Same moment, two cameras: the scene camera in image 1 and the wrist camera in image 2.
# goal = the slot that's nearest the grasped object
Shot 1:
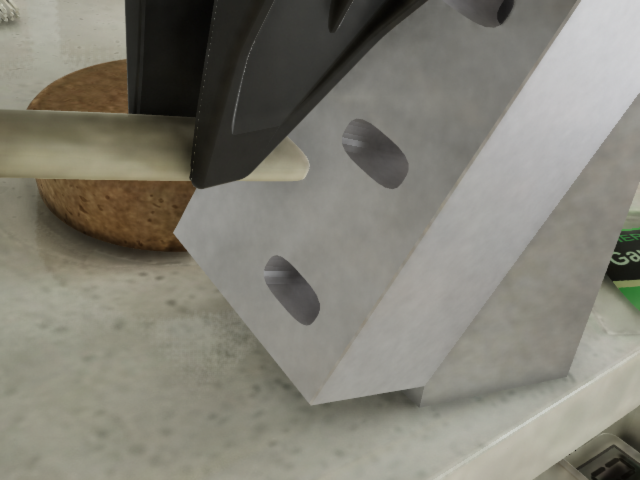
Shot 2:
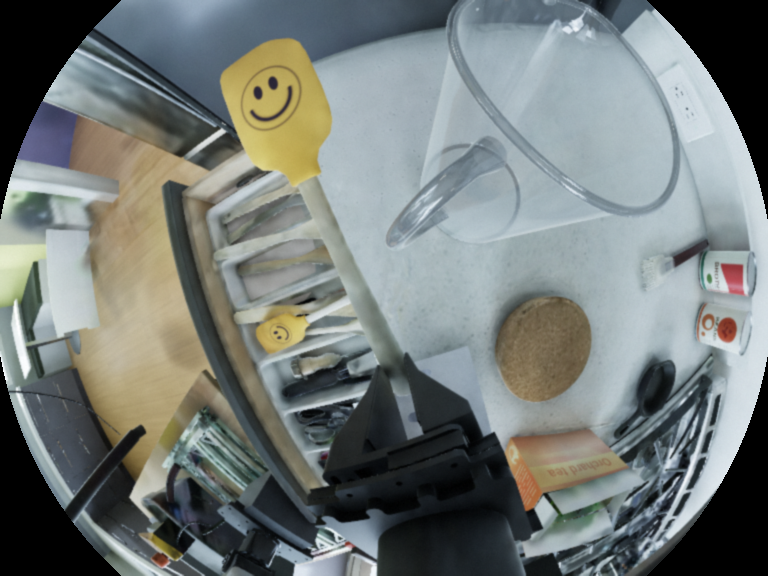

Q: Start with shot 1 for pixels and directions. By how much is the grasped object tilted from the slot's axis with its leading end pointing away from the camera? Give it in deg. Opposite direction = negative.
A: -3.1
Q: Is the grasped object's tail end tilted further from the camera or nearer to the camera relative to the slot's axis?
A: further
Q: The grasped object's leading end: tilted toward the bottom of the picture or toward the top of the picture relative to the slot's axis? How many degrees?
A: up, 6.1°
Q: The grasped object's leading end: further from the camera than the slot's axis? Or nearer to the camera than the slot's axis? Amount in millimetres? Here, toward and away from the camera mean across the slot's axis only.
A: further, 0.7 mm
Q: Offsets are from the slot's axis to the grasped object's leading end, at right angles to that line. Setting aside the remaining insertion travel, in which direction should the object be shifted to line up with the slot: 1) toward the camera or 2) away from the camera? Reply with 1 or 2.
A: 1
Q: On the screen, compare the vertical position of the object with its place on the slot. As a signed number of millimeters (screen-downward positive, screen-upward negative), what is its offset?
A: +3.1 mm
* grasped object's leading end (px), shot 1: (289, 151)
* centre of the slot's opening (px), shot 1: (374, 153)
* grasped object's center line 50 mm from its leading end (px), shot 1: (67, 143)
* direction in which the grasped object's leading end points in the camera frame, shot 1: [0.71, -0.05, 0.70]
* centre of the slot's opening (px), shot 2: (421, 415)
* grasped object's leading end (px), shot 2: (408, 392)
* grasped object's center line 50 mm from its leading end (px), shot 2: (380, 337)
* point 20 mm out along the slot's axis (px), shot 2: (413, 401)
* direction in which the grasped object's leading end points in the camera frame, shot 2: [0.38, 0.86, 0.34]
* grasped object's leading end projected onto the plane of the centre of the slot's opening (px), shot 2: (420, 412)
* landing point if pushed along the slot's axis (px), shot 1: (369, 165)
